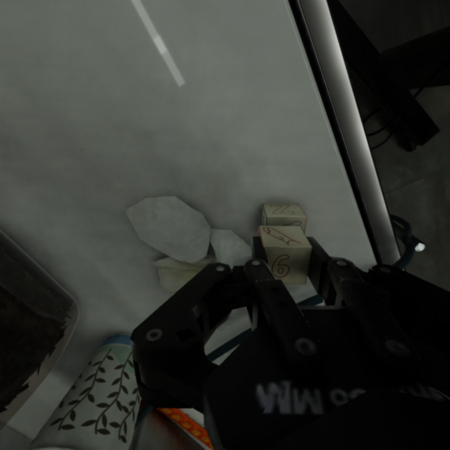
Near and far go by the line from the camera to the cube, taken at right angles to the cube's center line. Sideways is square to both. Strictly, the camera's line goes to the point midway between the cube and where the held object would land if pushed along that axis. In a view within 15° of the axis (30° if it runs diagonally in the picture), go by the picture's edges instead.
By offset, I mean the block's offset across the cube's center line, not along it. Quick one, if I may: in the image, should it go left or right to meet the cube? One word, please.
right
